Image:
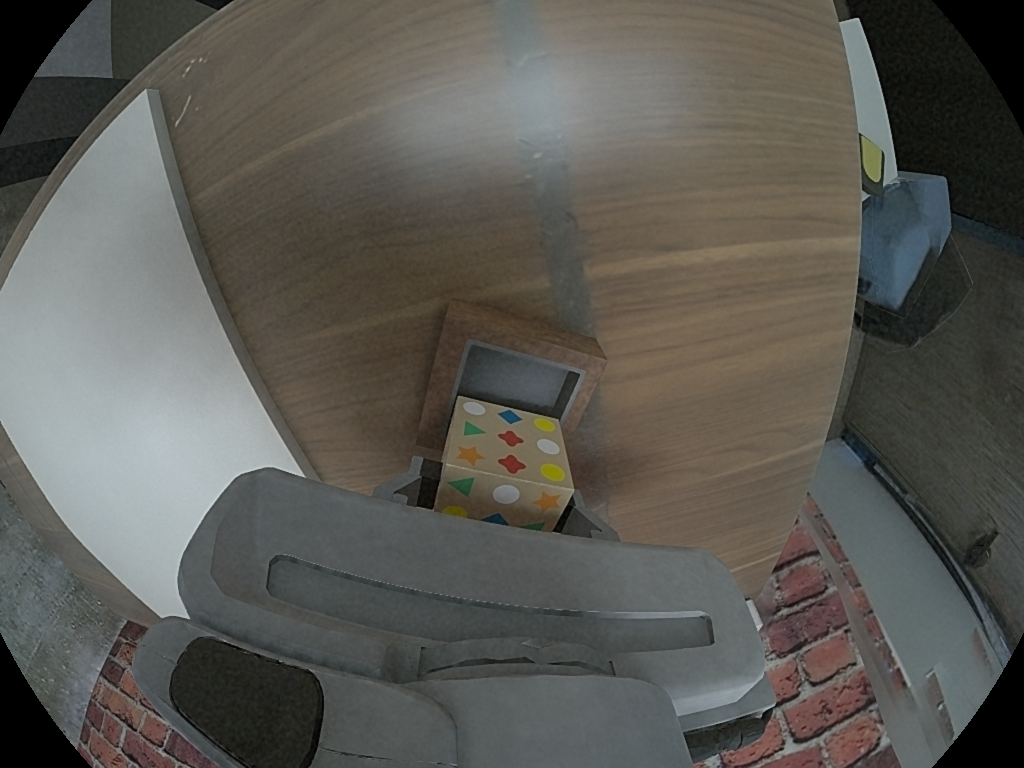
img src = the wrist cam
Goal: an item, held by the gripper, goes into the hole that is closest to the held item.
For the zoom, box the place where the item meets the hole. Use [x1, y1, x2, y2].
[360, 290, 650, 580]
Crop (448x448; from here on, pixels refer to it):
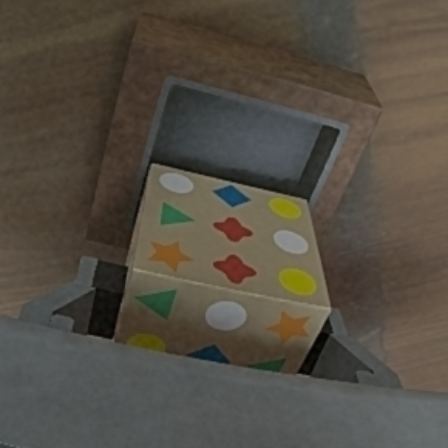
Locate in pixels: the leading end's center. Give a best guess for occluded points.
(209, 243)
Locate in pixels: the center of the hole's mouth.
(231, 179)
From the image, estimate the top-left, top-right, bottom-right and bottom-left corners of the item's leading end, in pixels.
(151, 161), (307, 198), (259, 310), (121, 282)
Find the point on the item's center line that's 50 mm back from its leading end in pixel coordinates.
(208, 348)
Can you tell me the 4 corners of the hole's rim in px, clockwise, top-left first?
(171, 83), (341, 129), (282, 259), (131, 225)
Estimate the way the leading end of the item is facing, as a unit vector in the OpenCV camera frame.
[-0.03, -0.47, 0.88]
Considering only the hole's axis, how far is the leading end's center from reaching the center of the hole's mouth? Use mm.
1.8 mm
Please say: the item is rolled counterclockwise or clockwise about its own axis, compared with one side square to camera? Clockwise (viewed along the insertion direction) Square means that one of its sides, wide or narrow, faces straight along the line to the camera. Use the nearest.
clockwise
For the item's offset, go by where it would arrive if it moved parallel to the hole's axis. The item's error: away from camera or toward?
Away from the camera.
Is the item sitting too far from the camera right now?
Yes
